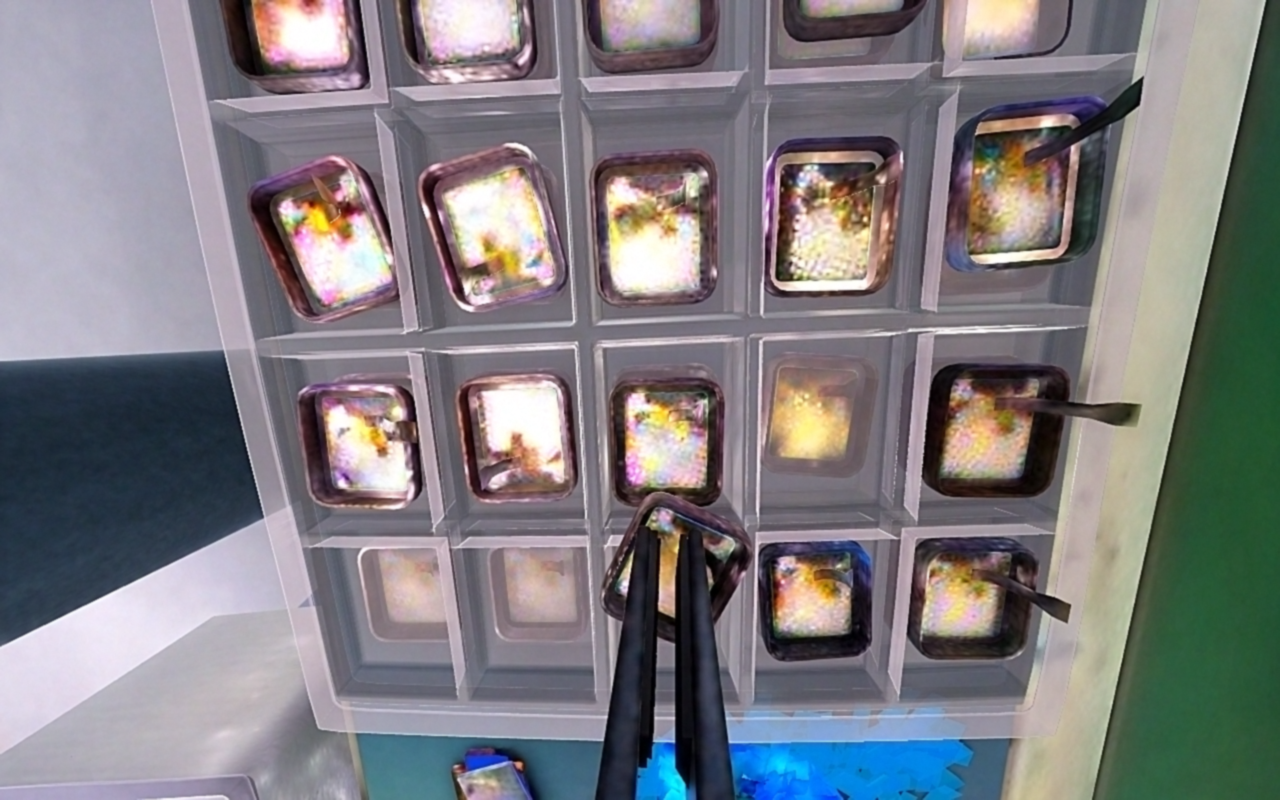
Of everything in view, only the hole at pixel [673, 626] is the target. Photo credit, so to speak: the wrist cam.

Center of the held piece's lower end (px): [673, 561]
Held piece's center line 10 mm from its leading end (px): [674, 580]
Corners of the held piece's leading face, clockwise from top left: [649, 483], [755, 530], [695, 634], [596, 590]
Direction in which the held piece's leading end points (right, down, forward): [0.06, -0.19, 0.98]
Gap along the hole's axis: 2 mm
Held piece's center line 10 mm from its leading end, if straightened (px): [675, 579]
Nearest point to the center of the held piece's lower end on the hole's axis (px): [674, 631]
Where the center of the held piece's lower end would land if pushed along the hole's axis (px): [673, 557]
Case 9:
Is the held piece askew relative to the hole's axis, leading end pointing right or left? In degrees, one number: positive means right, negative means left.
1
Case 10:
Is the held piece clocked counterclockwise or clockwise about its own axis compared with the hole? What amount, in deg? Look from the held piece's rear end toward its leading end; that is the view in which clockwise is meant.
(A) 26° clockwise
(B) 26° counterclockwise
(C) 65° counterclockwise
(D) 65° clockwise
A
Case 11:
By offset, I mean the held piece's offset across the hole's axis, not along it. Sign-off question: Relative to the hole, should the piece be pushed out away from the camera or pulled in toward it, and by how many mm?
Out away from the camera, 28 mm
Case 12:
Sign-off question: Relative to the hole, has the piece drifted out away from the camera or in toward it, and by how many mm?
In toward the camera, 28 mm
